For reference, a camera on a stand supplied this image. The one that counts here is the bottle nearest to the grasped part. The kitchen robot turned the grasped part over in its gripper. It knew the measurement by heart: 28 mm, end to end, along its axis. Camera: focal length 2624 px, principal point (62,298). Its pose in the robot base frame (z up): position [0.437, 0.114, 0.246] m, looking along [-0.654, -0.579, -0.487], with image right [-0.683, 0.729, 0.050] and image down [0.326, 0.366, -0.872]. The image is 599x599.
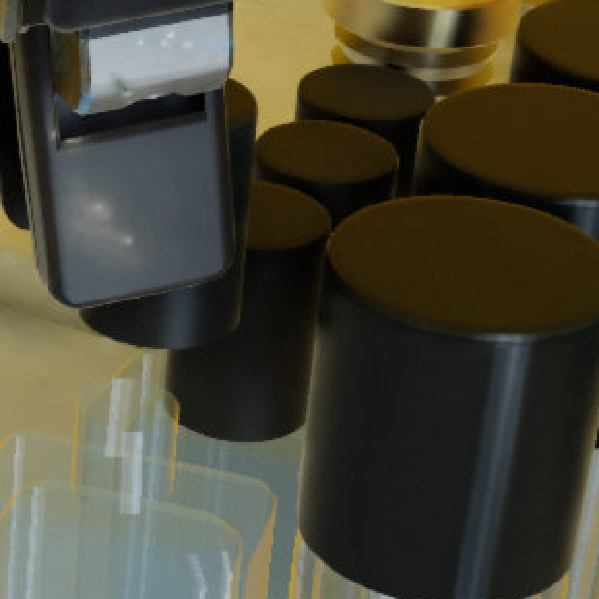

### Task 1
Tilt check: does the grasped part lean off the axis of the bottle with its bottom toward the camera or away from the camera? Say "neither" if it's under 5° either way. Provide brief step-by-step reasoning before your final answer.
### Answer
If it were straight, the grasped part would be seen about 61° from end-on
It's seen about 63° from end-on
Its rear end leans 63 - 61 = 2° away from the camera, so its bottom points toward the camera
Final answer: neither
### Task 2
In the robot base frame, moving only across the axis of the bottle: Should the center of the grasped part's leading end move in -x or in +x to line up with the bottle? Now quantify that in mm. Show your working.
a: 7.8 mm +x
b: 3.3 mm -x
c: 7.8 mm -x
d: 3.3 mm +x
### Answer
Move right ≈ -2.9 mm, along [-0.63, 0.77, 0.00]
Move away from the camera ≈ -1.9 mm, along [-0.77, -0.63, 0.00]
x: -2.9 × -0.63 + -1.9 × -0.77 = 3.3 mm
Final answer: d
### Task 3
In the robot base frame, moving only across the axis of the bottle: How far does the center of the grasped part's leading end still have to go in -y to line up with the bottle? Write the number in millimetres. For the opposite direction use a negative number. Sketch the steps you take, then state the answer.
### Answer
Move right ≈ -2.9 mm, along [-0.63, 0.77, 0.00]
Move away from the camera ≈ -1.9 mm, along [-0.77, -0.63, 0.00]
y: -2.9 × 0.77 + -1.9 × -0.63 = -1.0 mm
Final answer: 1.0
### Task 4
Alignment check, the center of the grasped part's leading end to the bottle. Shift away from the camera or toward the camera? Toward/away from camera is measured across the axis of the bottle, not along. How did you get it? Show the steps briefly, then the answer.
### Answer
Bottom at (159,310), bottle at (127,404)
Gap along the axis ≈ 12.2 mm
Pushed straight on, it lands at (152,398)
Its miss has a component of 8.3 px away from the camera
Scale that way ≈ 4.32 px/mm
Offset = 8.3 / 4.32 = 1.9 mm
Final answer: Toward
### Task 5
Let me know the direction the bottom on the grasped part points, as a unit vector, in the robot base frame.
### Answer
[0.02, 0.03, -1.00]
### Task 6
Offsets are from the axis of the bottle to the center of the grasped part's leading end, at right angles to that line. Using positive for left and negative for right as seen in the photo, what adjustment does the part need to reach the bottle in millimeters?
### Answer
+2.9 mm
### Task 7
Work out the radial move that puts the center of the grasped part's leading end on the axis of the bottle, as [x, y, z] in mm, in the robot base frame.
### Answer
[3.3, -1.0, 0.0]
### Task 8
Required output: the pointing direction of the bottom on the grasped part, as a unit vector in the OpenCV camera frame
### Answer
[-0.05, 0.89, 0.45]
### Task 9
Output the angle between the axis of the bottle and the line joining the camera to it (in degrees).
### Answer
59°
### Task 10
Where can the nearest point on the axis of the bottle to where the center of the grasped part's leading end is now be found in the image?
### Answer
(134,316)
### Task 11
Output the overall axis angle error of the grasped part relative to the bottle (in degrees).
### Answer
2°
